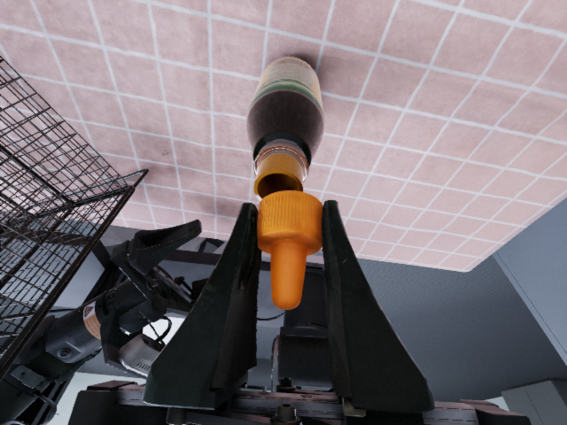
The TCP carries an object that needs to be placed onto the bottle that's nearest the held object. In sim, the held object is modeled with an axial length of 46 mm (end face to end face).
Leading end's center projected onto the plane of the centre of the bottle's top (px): [291, 194]
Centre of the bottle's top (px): [278, 190]
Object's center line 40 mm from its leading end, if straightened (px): [287, 284]
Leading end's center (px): [290, 208]
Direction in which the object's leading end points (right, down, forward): [0.04, -0.86, 0.51]

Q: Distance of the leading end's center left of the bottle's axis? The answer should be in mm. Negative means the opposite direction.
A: -6.8

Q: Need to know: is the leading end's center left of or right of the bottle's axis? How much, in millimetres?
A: Right, 6.8 mm

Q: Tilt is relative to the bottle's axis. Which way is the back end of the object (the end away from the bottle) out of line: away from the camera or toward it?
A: Away from the camera

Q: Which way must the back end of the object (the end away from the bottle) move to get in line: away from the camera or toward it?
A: Toward it
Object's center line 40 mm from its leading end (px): [287, 293]

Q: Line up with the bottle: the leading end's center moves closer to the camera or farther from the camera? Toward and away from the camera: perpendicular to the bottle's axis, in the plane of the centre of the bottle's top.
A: Closer

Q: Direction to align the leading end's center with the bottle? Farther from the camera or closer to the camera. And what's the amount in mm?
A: Closer, 1.7 mm
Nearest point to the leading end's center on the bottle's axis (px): [276, 205]
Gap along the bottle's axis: 10.9 mm
